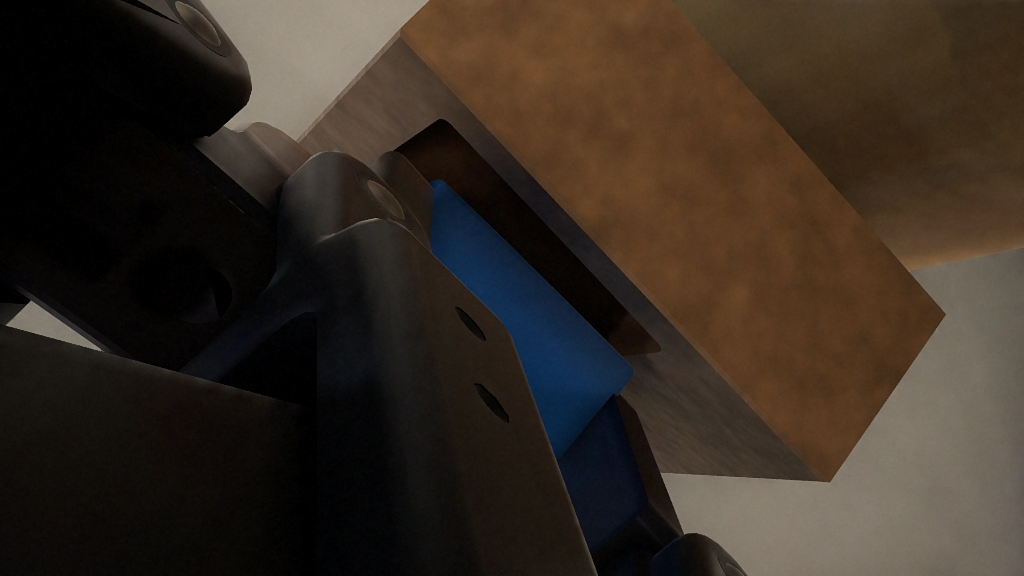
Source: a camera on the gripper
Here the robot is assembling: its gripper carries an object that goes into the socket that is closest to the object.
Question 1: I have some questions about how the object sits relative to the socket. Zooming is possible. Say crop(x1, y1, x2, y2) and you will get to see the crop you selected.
crop(290, 0, 740, 450)
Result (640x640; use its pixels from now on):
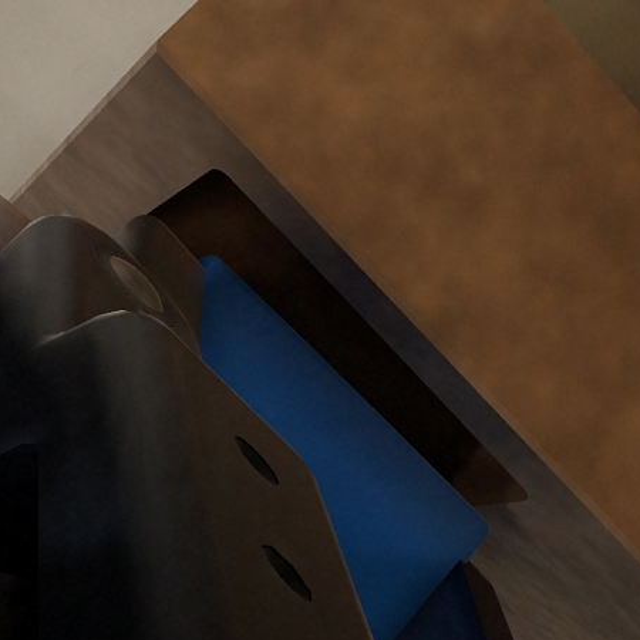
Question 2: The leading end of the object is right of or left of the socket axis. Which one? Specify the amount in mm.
Right, 2.6 mm
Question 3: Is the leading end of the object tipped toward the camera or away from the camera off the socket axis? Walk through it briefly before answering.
Leading end at (321, 407)
10 mm back along its center line: (248, 489)
If it were straight, that would be at (247, 491)
The difference has a component of 2.1 px toward the camera
At about 3.48 px/mm, that's 2.1 / 3.48 = 0.6 mm
Its back end leans asin(0.6 / 10) = 3° that way, so its leading end points away from the camera
So: Away
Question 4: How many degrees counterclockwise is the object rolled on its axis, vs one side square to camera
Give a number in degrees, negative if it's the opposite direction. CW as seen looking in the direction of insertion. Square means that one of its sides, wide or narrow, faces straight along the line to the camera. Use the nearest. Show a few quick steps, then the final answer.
Across its leading end, its midline runs from (183, 271) to (455, 540)
Square to the camera, that would run from (177, 279) to (465, 535)
So it's rolled about 8° clockwise
So: -8
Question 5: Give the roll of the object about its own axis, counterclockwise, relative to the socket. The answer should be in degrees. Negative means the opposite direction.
4
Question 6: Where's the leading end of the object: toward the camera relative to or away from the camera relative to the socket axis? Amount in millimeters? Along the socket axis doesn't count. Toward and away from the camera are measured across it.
Away, 4.1 mm
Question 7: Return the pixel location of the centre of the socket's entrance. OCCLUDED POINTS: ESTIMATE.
(327, 354)
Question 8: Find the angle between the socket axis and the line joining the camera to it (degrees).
68 degrees
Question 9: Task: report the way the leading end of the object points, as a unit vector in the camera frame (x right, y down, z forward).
[0.61, -0.68, 0.41]
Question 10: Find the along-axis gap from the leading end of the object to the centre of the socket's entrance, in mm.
2.3 mm
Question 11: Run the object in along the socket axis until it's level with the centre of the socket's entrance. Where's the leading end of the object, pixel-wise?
(338, 388)
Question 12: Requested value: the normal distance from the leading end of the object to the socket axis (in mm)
4.9 mm
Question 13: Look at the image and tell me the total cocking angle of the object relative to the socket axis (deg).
3 degrees
